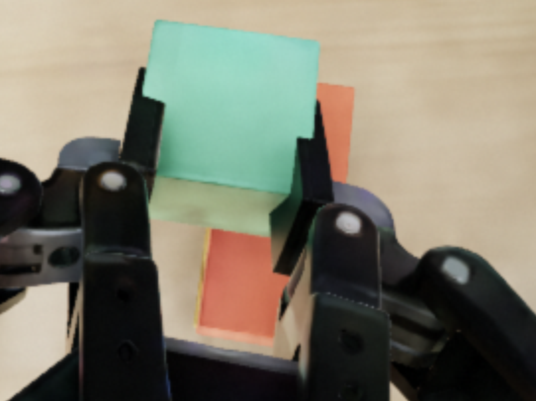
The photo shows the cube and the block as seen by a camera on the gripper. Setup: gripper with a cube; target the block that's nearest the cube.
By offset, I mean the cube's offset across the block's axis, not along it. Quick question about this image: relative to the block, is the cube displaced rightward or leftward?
It's displaced leftward.

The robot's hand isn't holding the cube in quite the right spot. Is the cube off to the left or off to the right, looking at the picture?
It's off to the left.

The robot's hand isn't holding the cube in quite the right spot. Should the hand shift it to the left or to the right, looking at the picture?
It should shift it to the right.

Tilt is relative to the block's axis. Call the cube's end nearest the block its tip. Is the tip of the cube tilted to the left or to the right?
The tip is tilted to the left.

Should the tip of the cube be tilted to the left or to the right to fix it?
The tip should be tilted to the right.

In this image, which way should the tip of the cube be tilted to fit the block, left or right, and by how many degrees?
Right, 3.9 degrees

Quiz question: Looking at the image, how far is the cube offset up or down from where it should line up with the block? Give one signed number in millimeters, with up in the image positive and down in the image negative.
+4.5 mm
